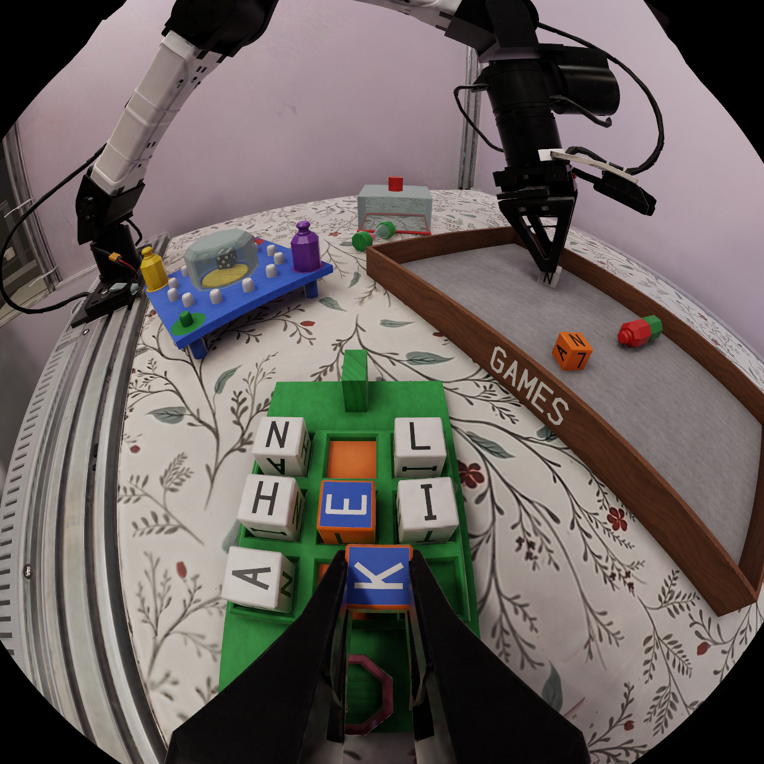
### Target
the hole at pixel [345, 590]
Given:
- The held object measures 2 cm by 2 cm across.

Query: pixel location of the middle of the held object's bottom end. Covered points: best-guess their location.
[378, 585]

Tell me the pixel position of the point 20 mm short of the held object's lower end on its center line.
[378, 575]

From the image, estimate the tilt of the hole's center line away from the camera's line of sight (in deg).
10°

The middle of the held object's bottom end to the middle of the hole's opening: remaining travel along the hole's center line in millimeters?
Unclear from nearly end-on: about 0 to 13 mm. A look from the side would settle it.

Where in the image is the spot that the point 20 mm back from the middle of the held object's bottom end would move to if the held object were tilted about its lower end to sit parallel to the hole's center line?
[378, 575]

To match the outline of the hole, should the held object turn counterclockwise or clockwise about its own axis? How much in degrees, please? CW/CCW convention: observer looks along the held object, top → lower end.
Counterclockwise, 1°

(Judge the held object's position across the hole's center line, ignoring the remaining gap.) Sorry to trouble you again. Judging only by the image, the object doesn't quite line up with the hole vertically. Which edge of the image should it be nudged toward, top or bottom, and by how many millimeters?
Bottom, 1.3 mm

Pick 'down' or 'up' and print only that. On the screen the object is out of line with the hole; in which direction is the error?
up

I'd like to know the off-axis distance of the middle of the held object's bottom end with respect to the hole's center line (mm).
11.7 mm
